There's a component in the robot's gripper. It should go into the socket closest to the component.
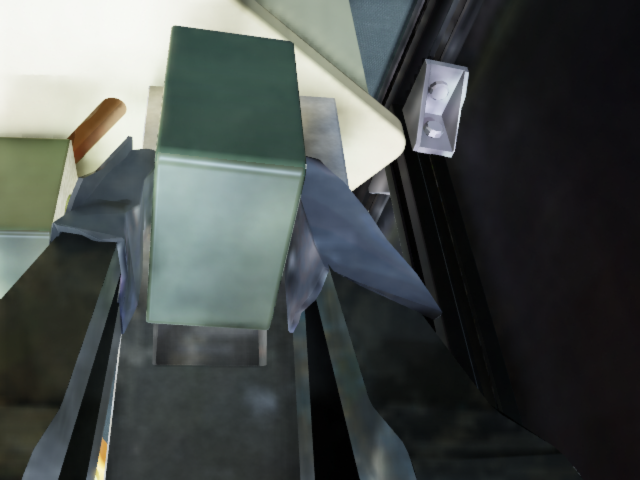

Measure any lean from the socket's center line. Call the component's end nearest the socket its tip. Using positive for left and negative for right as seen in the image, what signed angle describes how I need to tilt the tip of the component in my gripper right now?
-3°
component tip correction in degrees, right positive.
3
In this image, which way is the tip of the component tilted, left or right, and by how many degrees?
Left, 3 degrees
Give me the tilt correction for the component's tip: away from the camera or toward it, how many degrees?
Away from the camera, 4°
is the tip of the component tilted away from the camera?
no
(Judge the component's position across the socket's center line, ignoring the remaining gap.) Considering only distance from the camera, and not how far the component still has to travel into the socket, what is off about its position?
It is too close to the camera
